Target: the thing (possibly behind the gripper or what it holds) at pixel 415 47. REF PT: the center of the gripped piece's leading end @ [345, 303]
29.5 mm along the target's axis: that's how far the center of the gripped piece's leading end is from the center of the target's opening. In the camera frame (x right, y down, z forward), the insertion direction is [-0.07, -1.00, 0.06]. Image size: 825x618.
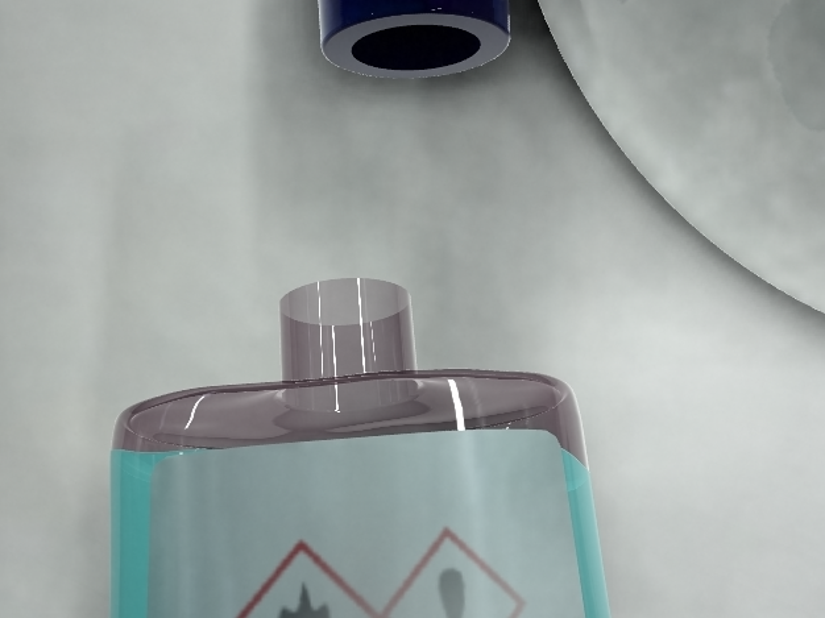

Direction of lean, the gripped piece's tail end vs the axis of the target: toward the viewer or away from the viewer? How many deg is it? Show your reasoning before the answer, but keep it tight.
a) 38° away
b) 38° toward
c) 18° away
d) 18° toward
If it were straight, the gripped piece would be seen about 87° from end-on
It's seen about 69° from end-on
Its tail end leans 87 - 69 = 18° toward the viewer, so its leading end points away from the viewer
=> d
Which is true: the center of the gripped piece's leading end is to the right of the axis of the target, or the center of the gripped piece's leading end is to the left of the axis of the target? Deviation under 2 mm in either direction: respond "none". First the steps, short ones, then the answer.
Leading end at [345, 303], target at [415, 47]
Gap along the axis ≈ 29.5 mm
Pushed straight in, it lands at [329, 50]
Its miss has a component of 86.8 px to the left
Scale that way ≈ 8.56 px/mm
Offset = 86.8 / 8.56 = 10.1 mm
=> Left
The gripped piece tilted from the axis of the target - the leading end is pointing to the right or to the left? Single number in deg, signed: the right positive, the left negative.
-1
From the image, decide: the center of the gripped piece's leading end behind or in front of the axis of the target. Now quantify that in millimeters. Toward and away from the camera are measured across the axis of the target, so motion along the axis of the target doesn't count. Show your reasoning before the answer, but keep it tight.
Leading end at [345, 303], target at [415, 47]
Gap along the axis ≈ 29.5 mm
Pushed straight in, it lands at [329, 50]
Its miss has a component of 2.4 px toward the viewer
Scale that way ≈ 3.1 px/mm
Offset = 2.4 / 3.1 = 0.8 mm
=> 0.8 mm in front
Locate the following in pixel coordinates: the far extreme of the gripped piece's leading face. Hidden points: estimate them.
[350, 324]
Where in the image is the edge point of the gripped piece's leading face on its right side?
[410, 298]
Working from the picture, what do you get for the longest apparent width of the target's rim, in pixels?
129
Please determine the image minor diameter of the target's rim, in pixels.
46
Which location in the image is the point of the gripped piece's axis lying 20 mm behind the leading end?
[356, 479]
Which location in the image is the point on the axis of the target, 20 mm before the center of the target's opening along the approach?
[427, 216]
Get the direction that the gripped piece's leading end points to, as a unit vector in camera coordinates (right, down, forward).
[-0.09, -0.93, 0.35]
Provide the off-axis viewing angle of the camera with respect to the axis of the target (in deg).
70
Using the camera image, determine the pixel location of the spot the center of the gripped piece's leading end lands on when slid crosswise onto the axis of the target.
[433, 297]
